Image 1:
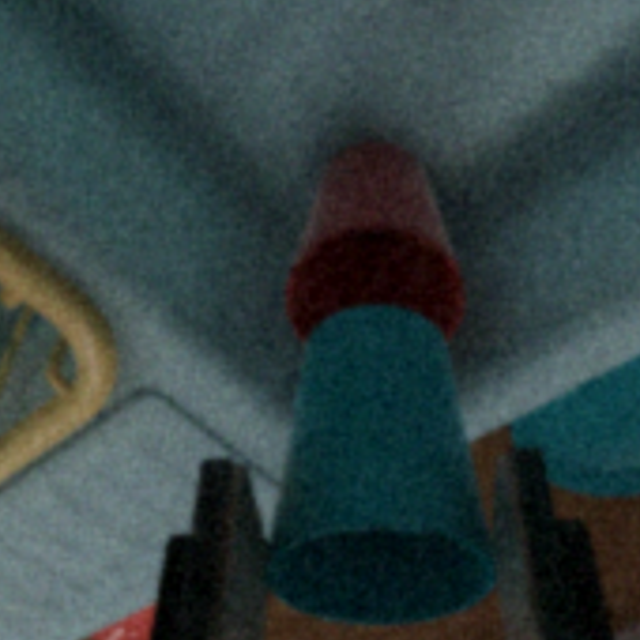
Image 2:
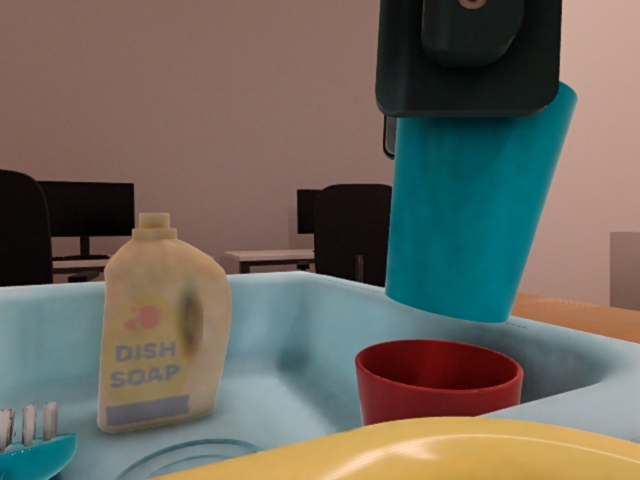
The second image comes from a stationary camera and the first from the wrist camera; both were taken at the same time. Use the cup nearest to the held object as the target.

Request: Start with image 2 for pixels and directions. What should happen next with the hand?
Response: Tilt the held object's back end 10 deg left, pivoting on its leading end. Shift the held object 2.5 mm left. Then guide it straight in.
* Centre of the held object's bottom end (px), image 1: (375, 353)
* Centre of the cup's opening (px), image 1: (374, 304)
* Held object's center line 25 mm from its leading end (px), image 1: (377, 448)
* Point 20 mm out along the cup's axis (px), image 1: (375, 360)
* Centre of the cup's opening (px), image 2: (434, 360)
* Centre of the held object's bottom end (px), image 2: (443, 305)
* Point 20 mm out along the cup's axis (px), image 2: (433, 284)
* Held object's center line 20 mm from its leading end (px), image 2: (457, 229)
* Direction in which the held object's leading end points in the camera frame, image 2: [-0.16, 0.98, 0.05]
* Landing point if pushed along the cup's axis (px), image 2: (444, 360)
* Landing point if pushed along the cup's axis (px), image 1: (375, 313)
